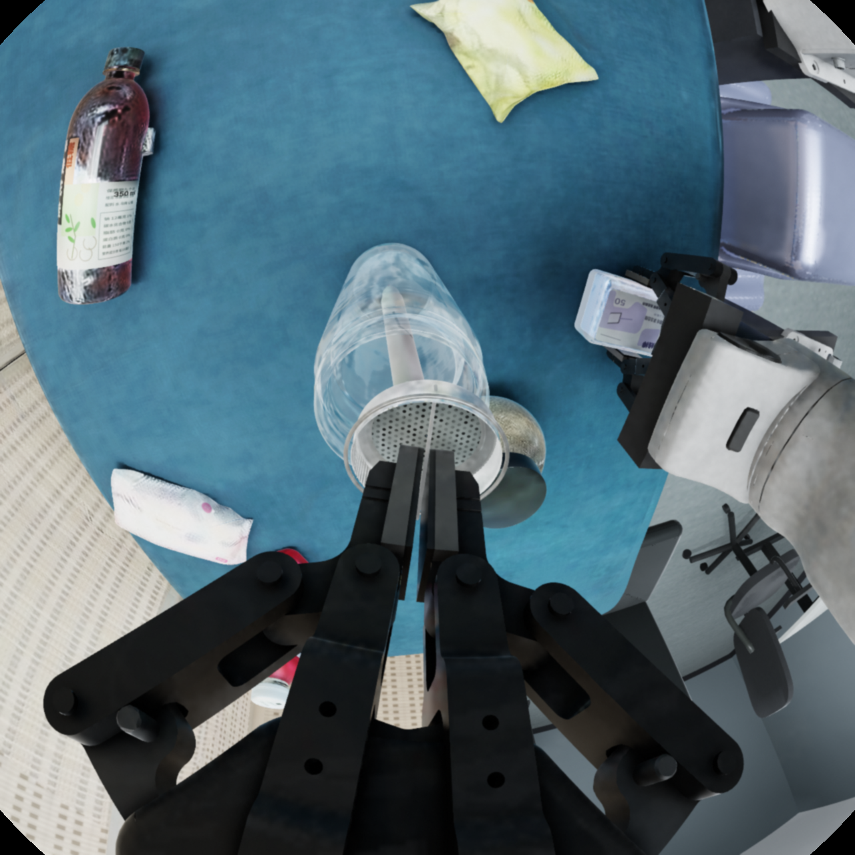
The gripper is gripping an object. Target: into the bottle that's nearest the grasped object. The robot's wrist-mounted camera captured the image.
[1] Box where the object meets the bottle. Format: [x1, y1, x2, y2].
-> [270, 310, 600, 640]
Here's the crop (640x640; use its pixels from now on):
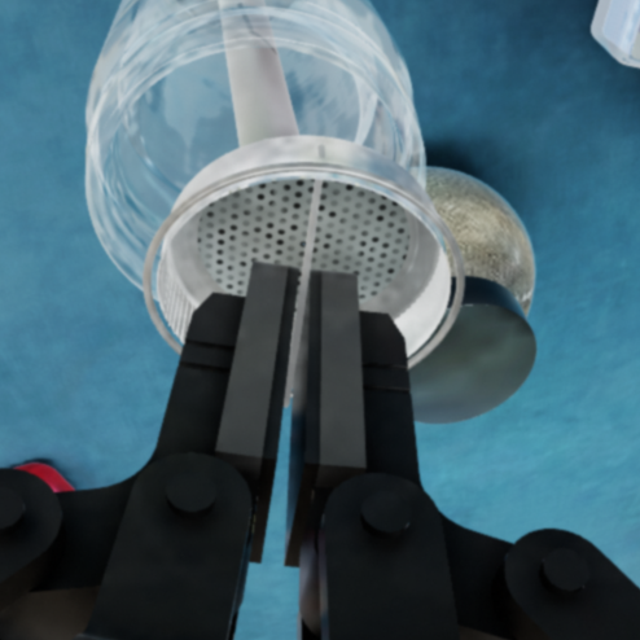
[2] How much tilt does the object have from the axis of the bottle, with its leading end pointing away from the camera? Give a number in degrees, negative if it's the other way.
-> -5
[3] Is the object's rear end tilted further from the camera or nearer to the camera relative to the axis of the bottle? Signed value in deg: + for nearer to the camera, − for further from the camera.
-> -5
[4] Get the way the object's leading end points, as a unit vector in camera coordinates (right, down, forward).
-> [-0.01, -0.63, 0.77]
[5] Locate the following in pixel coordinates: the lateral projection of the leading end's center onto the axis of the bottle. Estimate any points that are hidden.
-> [259, 212]
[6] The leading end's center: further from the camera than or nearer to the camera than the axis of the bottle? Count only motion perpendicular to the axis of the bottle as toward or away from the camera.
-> further
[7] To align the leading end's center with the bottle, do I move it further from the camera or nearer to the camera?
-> nearer
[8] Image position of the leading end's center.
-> [303, 242]
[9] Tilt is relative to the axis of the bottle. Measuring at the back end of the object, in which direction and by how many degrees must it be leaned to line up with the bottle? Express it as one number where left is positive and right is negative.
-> -6°
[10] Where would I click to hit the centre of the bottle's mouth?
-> [257, 196]
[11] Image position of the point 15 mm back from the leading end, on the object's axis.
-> [304, 305]
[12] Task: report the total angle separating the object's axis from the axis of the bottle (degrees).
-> 8°
